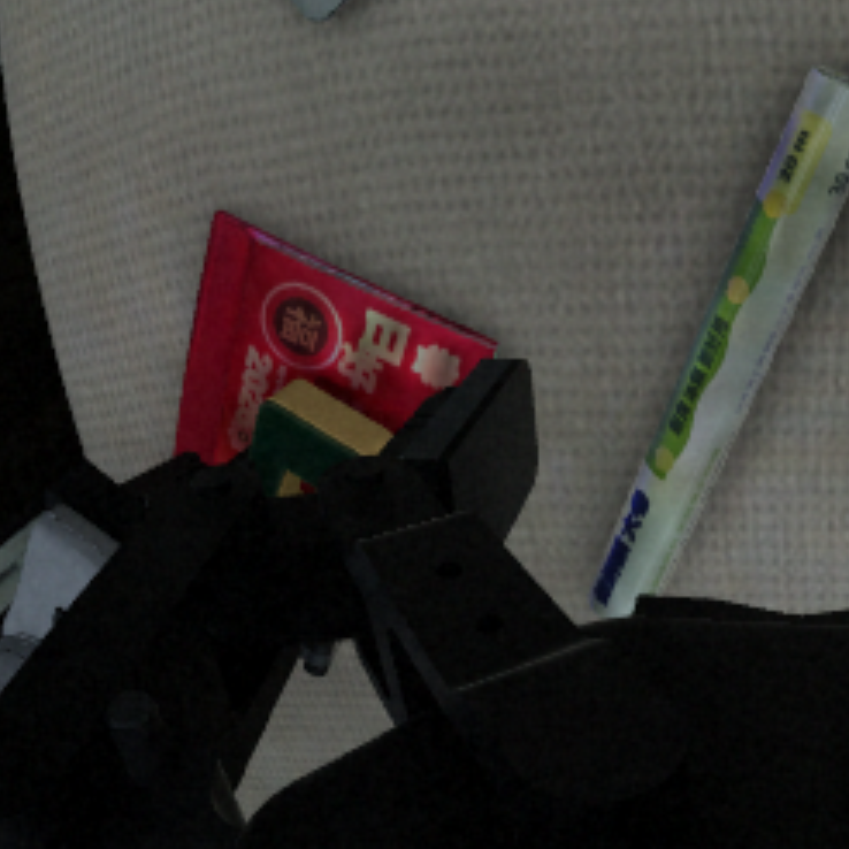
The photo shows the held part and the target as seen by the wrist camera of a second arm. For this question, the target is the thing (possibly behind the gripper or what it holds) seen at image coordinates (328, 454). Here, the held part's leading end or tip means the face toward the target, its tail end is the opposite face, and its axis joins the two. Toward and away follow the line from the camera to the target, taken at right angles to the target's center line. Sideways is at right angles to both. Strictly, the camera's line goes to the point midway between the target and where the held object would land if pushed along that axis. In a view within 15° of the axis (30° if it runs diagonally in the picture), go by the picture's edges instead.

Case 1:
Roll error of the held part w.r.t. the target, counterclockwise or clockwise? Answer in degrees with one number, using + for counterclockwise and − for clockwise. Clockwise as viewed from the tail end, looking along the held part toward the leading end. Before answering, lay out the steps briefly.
Across its leading end, its midline runs from [277, 448] to [374, 511]
Matched to the target, that would run from [276, 451] to [375, 508]
So it's rolled about 4° clockwise
Final answer: -4
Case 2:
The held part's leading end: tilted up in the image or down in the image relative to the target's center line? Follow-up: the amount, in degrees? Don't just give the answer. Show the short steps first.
Leading end at [324, 479]
10 mm back along its center line: [315, 488]
If it were straight, that would be at [317, 488]
The difference has a component of 1.1 px up in the image
At about 1.82 px/mm, that's 1.1 / 1.82 = 0.6 mm
Its tail end leans asin(0.6 / 10) = 3° that way, so its leading end points down in the image
Final answer: Down, 3°
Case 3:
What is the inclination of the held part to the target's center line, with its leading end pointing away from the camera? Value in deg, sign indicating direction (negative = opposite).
-4
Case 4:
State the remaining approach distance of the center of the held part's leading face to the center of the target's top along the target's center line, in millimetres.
Can't tell exactly from this far: about 0 to 49 mm. A closer look would settle it.
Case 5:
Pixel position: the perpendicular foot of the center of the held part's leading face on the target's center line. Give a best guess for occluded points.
[319, 463]
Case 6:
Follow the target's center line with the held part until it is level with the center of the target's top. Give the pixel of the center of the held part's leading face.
[333, 470]
